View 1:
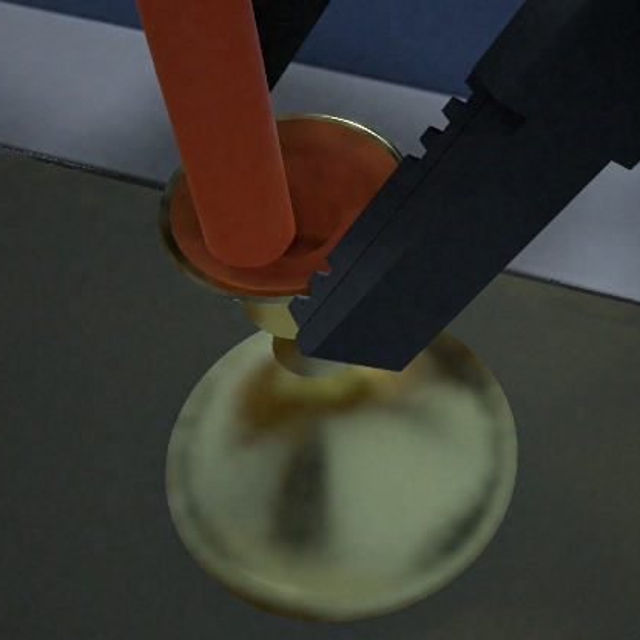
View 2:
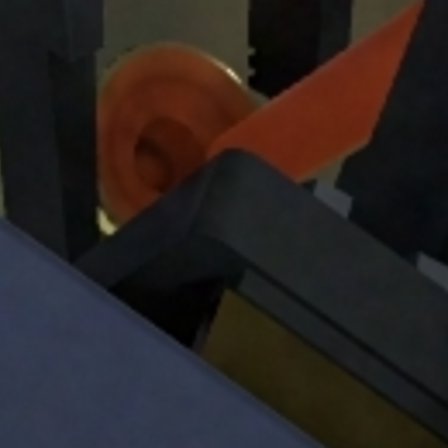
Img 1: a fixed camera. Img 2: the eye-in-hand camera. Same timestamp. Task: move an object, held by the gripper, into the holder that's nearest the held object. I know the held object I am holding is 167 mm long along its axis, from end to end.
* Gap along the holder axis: 1.3 mm
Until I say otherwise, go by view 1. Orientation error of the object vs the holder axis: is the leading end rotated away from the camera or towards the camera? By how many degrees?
Towards, 2.5°
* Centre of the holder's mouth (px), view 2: (184, 147)
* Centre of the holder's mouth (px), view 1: (287, 197)
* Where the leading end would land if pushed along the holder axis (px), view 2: (232, 173)
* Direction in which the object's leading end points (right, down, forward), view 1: [0.02, 0.63, 0.78]
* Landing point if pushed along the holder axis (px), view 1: (253, 244)
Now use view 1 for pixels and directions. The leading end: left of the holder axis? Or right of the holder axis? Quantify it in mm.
Left, 5.9 mm
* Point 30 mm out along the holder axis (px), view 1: (247, 9)
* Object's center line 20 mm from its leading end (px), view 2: (297, 132)
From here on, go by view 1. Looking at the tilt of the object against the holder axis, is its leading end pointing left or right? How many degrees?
Left, 1.0°
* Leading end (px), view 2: (236, 171)
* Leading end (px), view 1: (251, 238)
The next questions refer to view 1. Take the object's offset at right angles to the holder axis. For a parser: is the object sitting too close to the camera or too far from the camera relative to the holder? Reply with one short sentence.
It is too close to the camera.
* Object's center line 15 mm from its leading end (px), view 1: (230, 148)
